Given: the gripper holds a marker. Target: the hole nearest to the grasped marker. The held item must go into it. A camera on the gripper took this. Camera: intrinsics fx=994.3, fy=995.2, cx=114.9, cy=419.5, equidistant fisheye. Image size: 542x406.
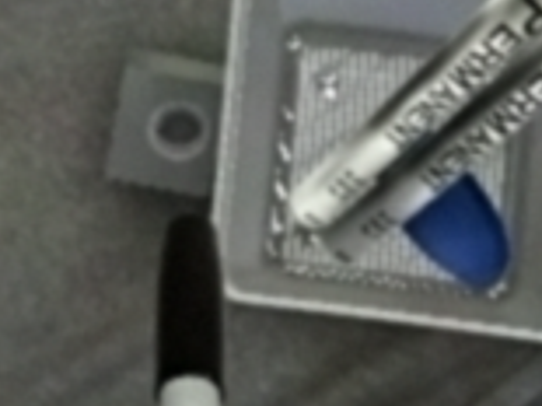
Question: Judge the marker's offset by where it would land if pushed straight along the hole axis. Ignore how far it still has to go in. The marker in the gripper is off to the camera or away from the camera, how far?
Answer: Away from the camera, 2 mm.
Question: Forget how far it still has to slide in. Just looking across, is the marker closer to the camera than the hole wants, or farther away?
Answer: farther away
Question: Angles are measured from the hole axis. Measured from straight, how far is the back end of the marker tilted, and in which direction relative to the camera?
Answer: 17.8°, away from the camera
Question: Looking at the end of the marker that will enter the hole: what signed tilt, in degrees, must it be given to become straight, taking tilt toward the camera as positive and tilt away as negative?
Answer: -17.8°
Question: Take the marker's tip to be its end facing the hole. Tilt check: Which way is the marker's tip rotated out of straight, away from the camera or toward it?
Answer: The tip is rotated 17.8° toward the camera.
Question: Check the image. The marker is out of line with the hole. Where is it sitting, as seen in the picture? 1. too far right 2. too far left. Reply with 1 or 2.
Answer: 1
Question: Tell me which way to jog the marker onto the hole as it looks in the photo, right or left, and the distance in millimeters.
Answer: Left, 3 millimeters
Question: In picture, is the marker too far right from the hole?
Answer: Yes
